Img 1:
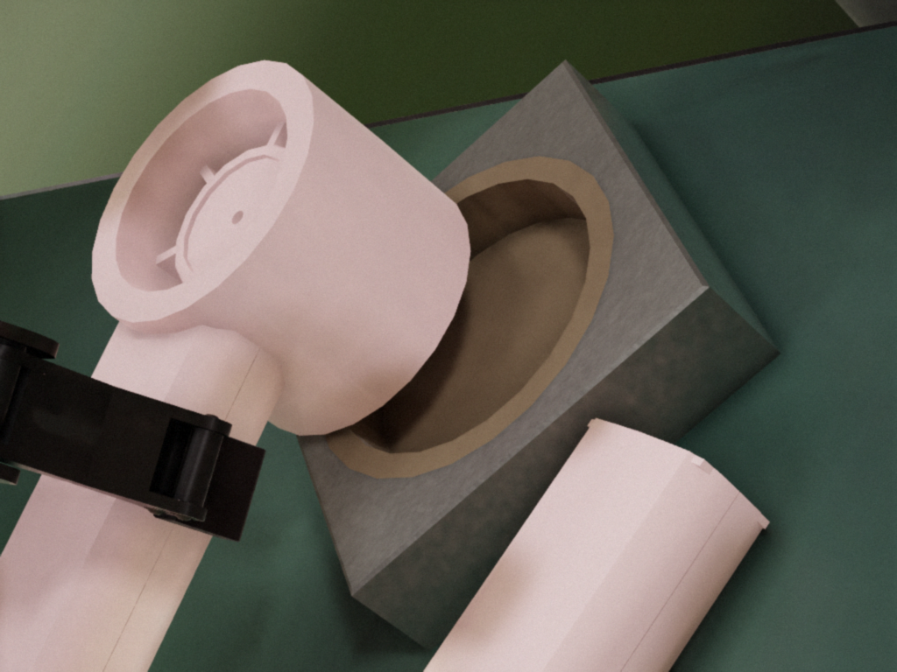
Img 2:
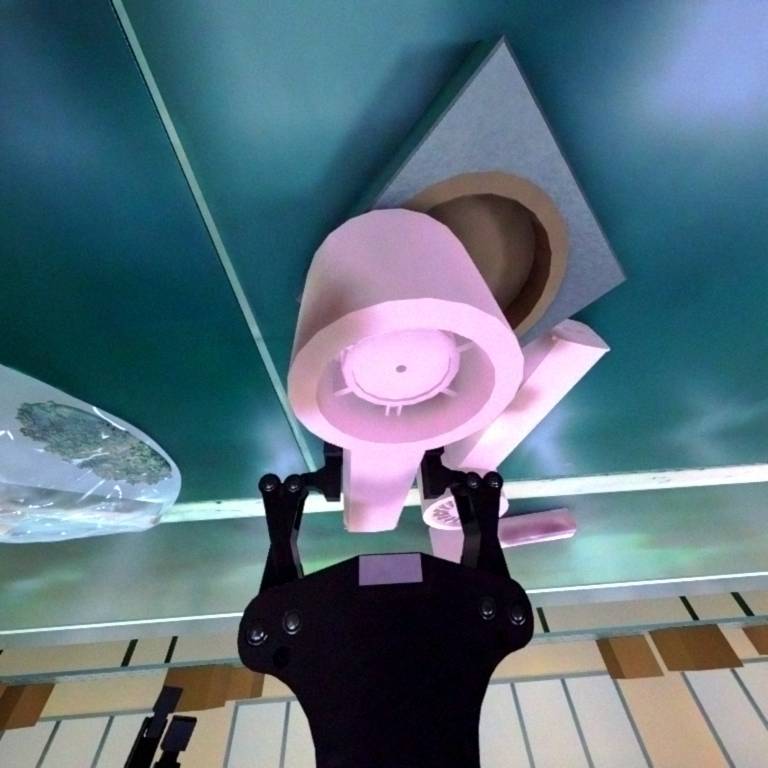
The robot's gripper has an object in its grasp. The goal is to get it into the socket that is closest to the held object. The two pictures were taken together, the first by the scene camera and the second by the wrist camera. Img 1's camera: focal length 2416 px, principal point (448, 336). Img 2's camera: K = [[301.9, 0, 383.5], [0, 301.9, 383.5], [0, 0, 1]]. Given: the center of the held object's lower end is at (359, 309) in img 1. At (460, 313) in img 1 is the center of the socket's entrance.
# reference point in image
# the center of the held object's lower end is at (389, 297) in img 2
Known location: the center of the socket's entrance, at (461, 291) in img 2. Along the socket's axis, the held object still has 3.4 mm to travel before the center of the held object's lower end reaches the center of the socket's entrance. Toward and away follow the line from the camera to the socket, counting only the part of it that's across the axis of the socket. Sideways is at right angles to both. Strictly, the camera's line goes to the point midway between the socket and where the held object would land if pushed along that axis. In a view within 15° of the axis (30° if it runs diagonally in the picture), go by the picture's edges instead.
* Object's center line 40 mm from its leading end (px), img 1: (227, 209)
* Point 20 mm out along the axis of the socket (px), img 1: (396, 259)
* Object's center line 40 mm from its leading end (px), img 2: (402, 376)
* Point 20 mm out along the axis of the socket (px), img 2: (475, 321)
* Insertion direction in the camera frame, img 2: [-0.06, -0.72, 0.69]
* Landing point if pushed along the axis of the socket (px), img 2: (389, 292)
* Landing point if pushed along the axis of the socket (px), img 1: (370, 317)
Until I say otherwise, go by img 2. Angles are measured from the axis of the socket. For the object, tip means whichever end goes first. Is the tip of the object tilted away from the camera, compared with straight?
No
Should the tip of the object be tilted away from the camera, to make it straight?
Yes
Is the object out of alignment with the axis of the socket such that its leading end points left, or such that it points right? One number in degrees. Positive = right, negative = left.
0
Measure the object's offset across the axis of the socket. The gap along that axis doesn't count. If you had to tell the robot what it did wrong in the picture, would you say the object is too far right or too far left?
I'd say it's too far left.
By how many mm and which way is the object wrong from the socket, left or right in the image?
26 mm left
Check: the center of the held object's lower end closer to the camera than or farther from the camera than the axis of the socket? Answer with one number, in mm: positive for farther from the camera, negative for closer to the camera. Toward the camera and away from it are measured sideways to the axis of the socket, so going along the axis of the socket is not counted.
-10
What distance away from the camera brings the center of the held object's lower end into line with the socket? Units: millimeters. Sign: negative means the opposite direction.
10
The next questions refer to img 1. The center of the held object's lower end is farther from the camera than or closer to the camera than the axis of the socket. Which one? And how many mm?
Farther, 25 mm
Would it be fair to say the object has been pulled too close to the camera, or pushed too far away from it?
pushed
